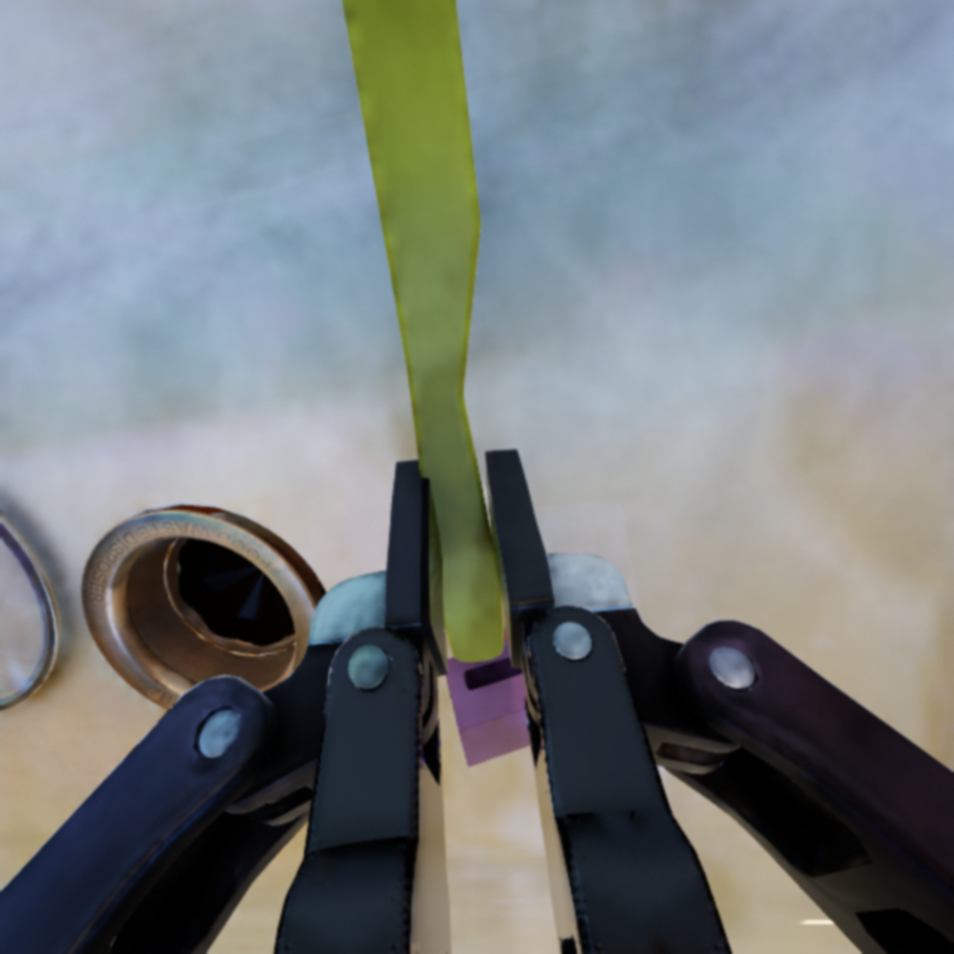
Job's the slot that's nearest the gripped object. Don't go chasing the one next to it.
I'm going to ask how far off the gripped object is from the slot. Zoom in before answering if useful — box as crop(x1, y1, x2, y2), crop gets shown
crop(330, 510, 640, 820)
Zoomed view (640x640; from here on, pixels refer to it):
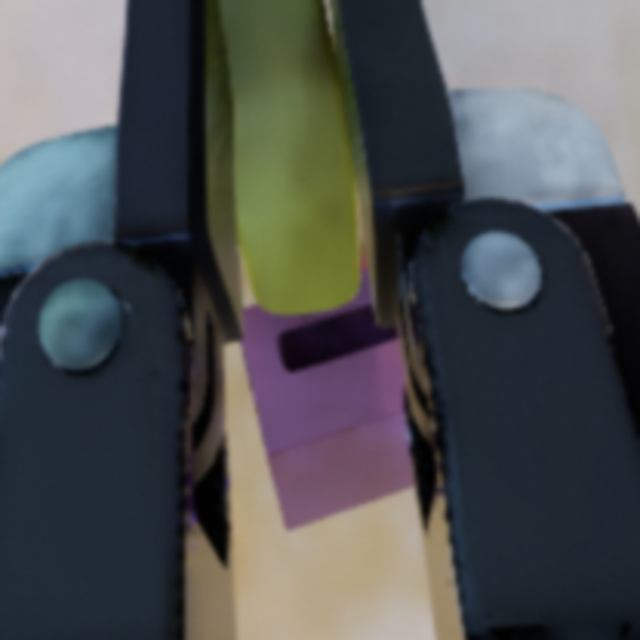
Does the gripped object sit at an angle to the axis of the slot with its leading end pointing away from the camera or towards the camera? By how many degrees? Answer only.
towards, 3.5°
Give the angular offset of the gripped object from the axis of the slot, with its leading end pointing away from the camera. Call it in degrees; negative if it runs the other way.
-3.5
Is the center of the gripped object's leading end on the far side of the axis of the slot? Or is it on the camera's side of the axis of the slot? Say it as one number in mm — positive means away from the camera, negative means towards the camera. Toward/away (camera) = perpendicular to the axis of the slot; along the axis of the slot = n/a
-4.3
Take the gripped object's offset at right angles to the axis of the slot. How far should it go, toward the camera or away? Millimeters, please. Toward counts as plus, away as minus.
-4.3 mm
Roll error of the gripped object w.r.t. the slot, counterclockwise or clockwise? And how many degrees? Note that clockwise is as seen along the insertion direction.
clockwise, 11.2°
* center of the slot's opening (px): [340, 335]
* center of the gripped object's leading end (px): [309, 305]
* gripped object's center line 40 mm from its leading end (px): [278, 91]
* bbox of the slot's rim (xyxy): [277, 300, 403, 371]
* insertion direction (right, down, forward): [0.09, 0.78, 0.61]
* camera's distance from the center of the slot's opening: 14.9 cm
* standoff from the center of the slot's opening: 16.8 mm
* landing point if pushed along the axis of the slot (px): [319, 366]
